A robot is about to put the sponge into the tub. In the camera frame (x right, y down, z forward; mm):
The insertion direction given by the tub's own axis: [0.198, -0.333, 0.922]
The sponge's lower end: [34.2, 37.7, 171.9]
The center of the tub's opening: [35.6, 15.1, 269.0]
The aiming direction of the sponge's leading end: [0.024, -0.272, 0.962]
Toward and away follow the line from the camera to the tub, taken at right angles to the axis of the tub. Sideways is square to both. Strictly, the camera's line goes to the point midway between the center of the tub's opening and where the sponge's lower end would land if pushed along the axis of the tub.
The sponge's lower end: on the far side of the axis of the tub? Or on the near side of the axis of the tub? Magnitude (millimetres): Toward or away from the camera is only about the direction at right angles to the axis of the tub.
12.6 mm to the near side

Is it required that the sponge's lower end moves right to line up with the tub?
No

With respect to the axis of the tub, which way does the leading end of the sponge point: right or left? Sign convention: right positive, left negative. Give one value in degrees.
-9.8

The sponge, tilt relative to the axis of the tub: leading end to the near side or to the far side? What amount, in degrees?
4.6° to the far side
